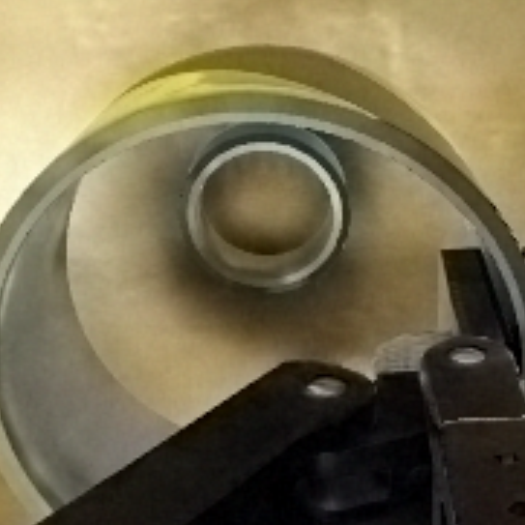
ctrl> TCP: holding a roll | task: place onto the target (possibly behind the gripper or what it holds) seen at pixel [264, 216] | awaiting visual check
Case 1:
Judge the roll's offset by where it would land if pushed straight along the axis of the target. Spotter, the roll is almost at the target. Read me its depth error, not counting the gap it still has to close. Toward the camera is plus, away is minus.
-6.4 mm
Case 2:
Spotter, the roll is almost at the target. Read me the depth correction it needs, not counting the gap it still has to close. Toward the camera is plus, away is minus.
+6.4 mm
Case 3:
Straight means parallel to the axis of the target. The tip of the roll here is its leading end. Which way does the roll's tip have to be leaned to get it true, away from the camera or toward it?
Toward
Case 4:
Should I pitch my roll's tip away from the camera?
No.
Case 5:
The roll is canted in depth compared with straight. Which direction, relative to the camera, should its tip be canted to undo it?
Toward the camera
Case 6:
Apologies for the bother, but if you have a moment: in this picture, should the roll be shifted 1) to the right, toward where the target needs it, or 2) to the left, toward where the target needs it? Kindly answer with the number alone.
2
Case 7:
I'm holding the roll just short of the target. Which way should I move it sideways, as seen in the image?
Left.
